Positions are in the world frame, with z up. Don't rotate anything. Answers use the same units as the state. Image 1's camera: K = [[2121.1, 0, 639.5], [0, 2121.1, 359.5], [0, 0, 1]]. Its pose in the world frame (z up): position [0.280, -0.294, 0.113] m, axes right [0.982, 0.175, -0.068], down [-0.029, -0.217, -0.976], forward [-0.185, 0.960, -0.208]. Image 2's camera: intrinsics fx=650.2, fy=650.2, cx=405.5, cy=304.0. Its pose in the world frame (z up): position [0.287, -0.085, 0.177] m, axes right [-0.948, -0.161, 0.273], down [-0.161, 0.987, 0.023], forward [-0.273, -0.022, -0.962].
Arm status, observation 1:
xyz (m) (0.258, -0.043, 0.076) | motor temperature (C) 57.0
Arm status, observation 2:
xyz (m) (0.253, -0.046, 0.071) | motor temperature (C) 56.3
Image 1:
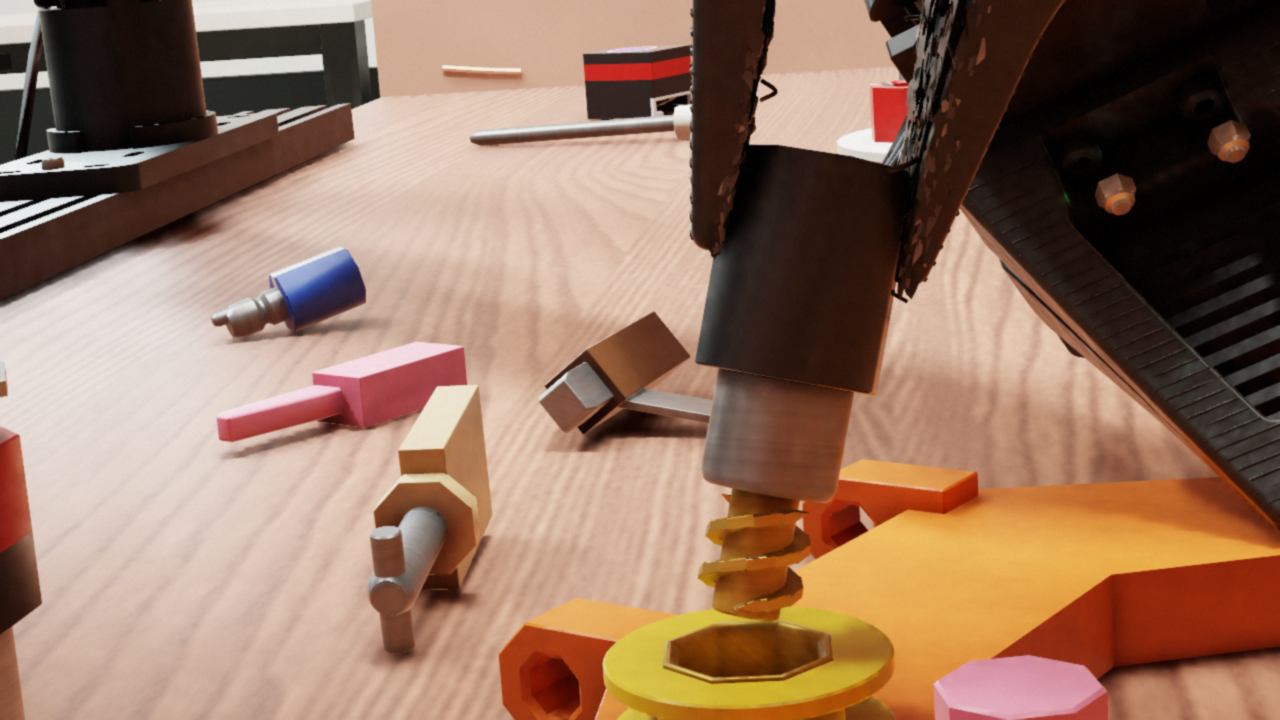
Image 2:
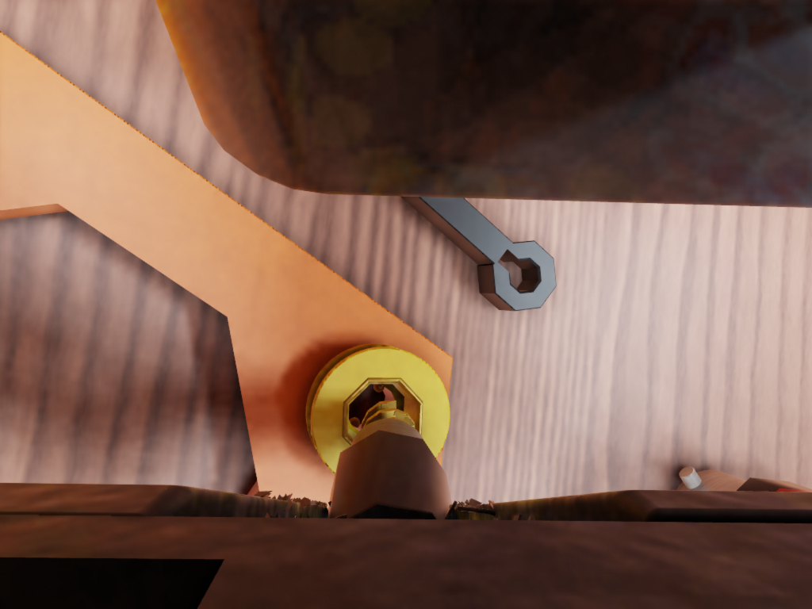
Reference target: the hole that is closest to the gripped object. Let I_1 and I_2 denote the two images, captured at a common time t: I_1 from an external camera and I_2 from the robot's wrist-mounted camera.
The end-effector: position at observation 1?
(0.258, -0.043, 0.076)
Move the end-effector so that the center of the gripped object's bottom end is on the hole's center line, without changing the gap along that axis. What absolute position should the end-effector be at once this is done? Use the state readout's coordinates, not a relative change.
(0.253, -0.046, 0.071)
